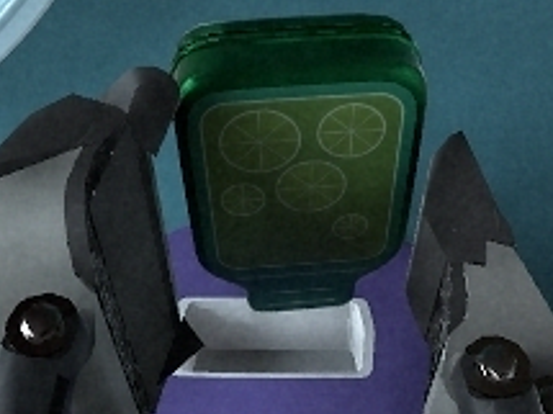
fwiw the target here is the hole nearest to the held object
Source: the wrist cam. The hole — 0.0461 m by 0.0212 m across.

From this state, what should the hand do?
Twist the held object 6° clockwise, as seen from its rear end. Shift the held object 6.7 mm left. Then guide it straight in.

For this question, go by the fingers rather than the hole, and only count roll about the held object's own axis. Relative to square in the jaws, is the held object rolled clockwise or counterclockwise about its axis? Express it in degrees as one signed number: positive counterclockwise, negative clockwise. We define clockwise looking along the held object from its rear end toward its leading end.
7

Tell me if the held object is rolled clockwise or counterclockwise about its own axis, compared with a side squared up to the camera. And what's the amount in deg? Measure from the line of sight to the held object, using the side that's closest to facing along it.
counterclockwise, 6°

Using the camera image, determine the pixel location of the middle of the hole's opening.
(271, 336)

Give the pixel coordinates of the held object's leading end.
(297, 283)

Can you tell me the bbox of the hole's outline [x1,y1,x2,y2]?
[175, 300, 366, 373]

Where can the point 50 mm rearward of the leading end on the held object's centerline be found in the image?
(297, 108)

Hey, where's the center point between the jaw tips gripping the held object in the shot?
(302, 163)

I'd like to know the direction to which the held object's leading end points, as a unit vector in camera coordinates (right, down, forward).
[0.03, 0.66, 0.75]

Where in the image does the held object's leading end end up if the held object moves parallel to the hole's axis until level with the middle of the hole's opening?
(298, 336)

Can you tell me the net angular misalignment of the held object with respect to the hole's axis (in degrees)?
1°
